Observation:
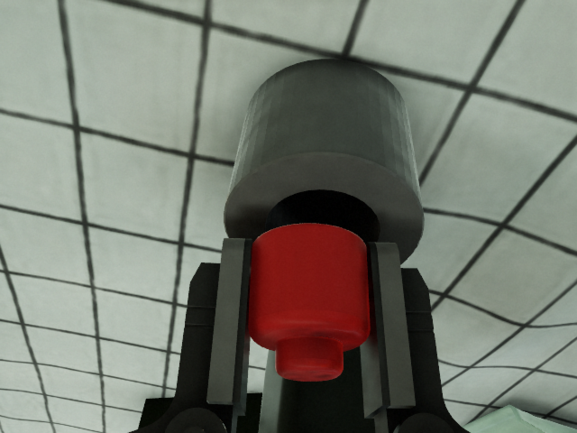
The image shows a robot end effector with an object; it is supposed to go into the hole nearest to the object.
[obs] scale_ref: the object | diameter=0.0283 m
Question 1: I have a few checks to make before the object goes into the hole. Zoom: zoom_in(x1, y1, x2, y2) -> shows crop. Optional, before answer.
zoom_in(180, 110, 490, 420)
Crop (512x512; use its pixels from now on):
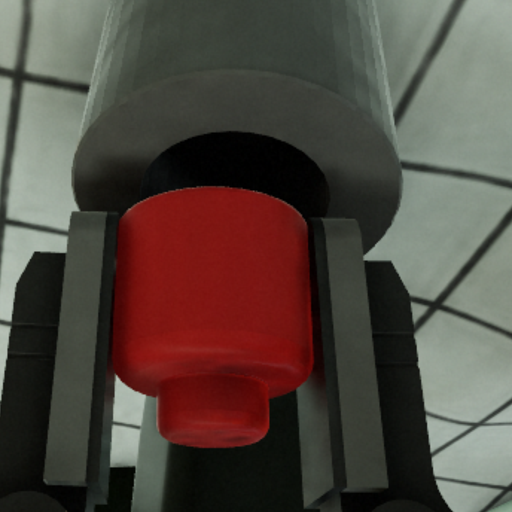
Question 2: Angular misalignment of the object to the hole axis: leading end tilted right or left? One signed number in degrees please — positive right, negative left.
-3
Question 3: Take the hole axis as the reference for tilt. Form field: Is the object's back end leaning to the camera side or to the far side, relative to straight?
The back end leans 14° to the far side.
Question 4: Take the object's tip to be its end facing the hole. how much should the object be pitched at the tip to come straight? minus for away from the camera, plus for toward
-14°
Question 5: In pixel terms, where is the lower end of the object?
[211, 229]
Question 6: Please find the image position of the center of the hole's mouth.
[234, 199]
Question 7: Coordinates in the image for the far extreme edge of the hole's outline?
[230, 258]
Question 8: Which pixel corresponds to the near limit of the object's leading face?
[214, 183]
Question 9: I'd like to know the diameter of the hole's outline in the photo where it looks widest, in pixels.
189 px
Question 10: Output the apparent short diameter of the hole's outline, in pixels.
126 px
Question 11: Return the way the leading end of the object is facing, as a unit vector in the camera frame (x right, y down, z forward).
[0.02, -0.87, 0.50]
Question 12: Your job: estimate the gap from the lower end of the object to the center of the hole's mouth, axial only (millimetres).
6.7 mm
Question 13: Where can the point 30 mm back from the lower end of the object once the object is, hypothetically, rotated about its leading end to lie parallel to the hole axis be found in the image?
[200, 414]
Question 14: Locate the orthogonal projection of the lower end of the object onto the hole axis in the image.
[232, 233]
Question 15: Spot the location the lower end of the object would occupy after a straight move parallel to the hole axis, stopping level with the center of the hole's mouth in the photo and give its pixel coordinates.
[213, 196]
